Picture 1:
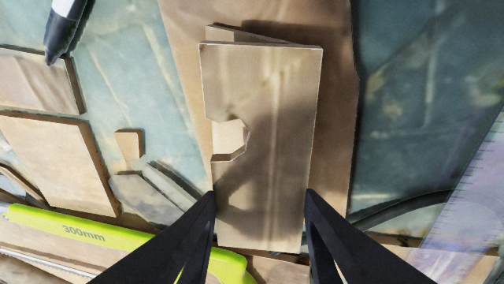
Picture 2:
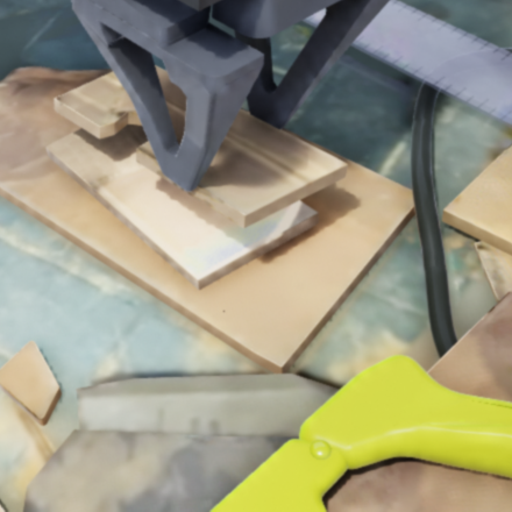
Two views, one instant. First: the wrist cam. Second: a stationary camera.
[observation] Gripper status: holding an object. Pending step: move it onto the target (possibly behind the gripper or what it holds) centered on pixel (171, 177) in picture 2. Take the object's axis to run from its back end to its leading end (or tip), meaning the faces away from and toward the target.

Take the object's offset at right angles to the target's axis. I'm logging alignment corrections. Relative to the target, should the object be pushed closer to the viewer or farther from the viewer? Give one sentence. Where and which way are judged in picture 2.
It should be pushed farther from the viewer.

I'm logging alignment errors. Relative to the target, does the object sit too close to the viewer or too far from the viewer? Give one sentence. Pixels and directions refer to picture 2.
It sits too close to the viewer.

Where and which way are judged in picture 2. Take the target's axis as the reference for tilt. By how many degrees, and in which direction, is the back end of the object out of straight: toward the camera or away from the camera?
11°, away from the camera
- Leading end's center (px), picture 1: (259, 162)
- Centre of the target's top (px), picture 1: (256, 131)
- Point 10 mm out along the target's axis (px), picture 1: (252, 140)
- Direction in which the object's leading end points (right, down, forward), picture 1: [0.04, -0.43, 0.90]
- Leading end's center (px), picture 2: (188, 141)
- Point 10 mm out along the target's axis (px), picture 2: (169, 160)
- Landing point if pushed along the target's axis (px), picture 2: (193, 176)
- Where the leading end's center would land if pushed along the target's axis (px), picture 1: (266, 141)
